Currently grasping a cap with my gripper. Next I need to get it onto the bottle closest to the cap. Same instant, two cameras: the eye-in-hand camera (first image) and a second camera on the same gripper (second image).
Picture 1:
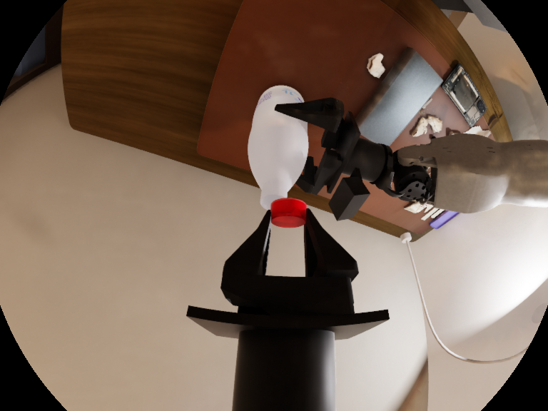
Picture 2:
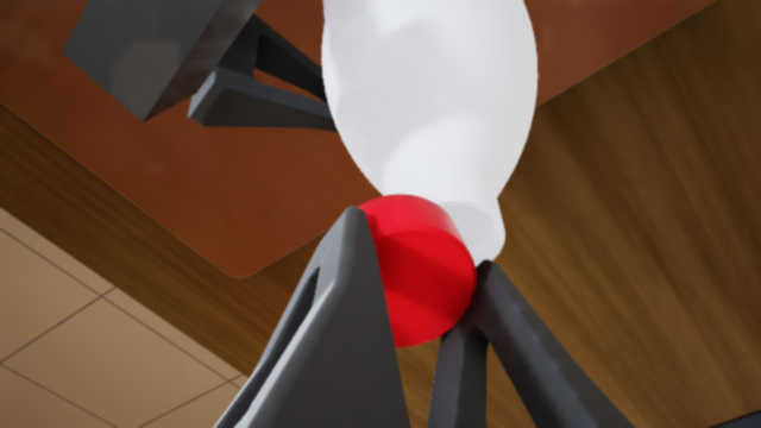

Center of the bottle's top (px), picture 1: [273, 202]
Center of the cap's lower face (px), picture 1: [288, 205]
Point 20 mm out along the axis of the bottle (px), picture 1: [272, 220]
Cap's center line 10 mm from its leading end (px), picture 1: [288, 216]
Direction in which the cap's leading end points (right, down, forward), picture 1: [0.05, -0.91, 0.42]
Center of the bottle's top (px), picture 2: [454, 240]
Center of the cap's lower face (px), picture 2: [395, 255]
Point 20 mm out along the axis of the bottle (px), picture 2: [463, 301]
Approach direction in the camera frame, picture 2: [-0.01, -0.63, 0.77]
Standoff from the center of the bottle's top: 7.1 mm
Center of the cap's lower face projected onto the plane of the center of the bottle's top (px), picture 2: [394, 234]
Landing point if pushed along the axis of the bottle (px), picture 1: [288, 199]
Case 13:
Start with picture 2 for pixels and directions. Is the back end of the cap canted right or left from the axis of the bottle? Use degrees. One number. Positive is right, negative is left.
9
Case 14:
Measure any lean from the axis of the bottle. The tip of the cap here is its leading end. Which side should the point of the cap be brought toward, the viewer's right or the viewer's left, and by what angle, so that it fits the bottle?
The viewer's right, 9°
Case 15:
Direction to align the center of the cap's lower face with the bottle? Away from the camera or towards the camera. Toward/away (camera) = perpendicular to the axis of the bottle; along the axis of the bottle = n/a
Away
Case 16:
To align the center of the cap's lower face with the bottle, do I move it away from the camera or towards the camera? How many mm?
3.7 mm away
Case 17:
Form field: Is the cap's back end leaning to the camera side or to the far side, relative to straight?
The back end leans 12° to the camera side.
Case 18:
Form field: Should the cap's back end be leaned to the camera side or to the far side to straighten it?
The back end should be leaned 12° to the far side.
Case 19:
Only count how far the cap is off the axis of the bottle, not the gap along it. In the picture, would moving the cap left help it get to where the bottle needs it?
No
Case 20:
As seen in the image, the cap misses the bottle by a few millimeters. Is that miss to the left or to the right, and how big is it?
To the left, 14.1 mm
